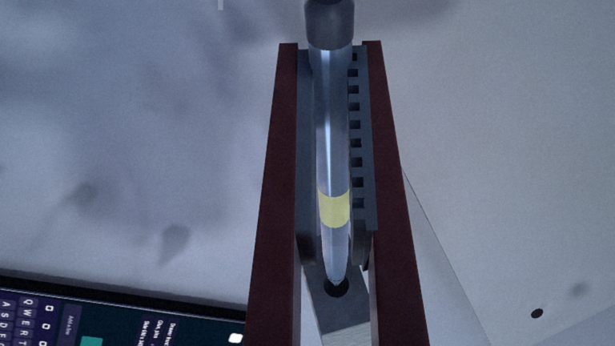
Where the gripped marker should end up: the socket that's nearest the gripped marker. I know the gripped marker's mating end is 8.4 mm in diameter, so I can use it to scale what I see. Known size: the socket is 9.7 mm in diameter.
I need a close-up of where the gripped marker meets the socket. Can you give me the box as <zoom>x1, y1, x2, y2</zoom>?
<zoom>300, 230, 400, 330</zoom>
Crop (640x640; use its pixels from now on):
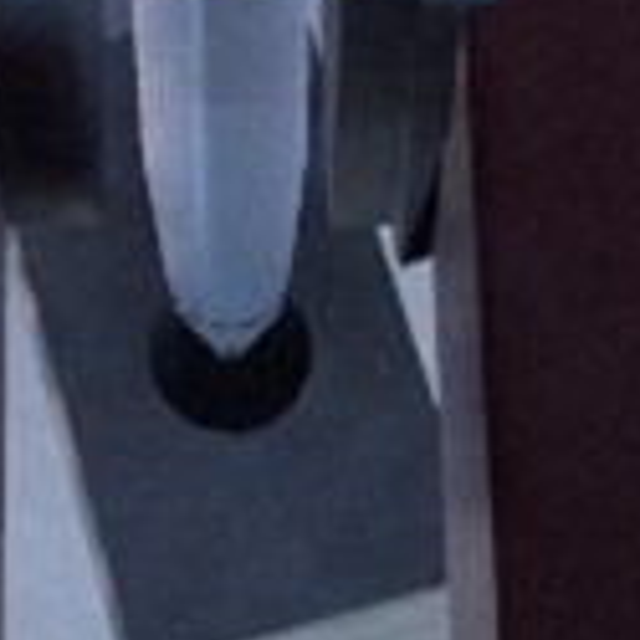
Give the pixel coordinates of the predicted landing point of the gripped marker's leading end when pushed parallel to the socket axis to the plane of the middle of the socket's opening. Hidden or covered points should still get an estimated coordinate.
[230, 353]
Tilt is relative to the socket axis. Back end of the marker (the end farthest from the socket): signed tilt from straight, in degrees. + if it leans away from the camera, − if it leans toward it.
6°
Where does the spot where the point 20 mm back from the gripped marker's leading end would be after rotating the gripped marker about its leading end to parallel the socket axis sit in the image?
[222, 229]
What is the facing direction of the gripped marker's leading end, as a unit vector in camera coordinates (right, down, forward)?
[0.05, 0.56, 0.82]
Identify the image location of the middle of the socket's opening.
[229, 351]
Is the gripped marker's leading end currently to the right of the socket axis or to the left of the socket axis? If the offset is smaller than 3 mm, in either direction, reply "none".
none
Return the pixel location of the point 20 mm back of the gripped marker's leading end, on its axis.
[226, 194]
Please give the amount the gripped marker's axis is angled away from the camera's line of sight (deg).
23
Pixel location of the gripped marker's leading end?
[229, 340]
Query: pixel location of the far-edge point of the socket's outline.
[224, 271]
